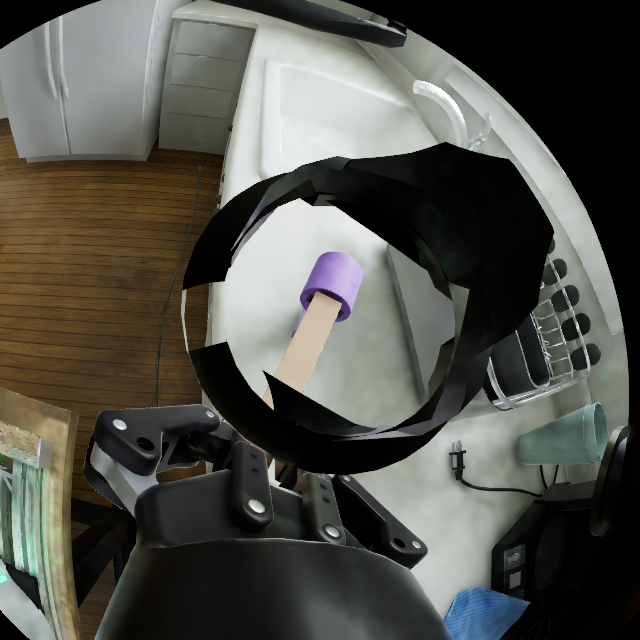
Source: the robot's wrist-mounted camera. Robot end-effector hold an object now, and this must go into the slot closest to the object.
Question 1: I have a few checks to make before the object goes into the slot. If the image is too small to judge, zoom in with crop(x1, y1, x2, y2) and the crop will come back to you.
crop(220, 260, 370, 410)
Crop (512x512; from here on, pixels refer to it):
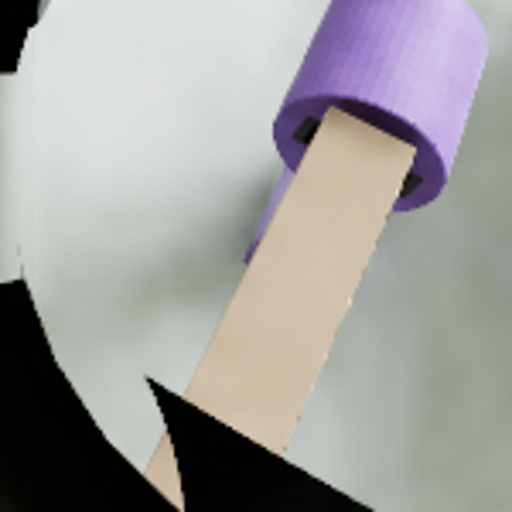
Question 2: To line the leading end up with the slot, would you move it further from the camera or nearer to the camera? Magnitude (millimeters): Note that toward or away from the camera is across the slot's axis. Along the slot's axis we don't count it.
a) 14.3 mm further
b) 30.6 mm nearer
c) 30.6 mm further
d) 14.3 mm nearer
a
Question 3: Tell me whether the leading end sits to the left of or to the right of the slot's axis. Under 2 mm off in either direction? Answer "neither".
neither
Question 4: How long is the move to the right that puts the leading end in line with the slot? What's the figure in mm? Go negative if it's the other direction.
-0.8
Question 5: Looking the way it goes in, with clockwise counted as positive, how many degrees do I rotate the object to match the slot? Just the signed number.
+9
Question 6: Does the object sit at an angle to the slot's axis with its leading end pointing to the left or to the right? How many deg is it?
right, 3°
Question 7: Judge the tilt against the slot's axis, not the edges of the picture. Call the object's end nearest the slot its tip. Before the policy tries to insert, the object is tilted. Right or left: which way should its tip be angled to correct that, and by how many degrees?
Left, 3 degrees
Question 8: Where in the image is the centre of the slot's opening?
(357, 158)
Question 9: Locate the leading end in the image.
(371, 132)
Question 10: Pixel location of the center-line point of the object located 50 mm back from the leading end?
(285, 313)
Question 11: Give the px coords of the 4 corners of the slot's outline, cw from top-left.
(316, 122), (413, 175), (396, 192), (301, 140)
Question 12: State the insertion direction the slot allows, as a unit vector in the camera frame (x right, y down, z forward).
[0.31, -0.79, 0.53]
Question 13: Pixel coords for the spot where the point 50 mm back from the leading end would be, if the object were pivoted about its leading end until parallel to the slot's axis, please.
(297, 318)
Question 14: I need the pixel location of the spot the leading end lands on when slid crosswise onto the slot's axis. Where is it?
(354, 164)
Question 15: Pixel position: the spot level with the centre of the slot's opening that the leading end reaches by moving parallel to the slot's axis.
(373, 126)
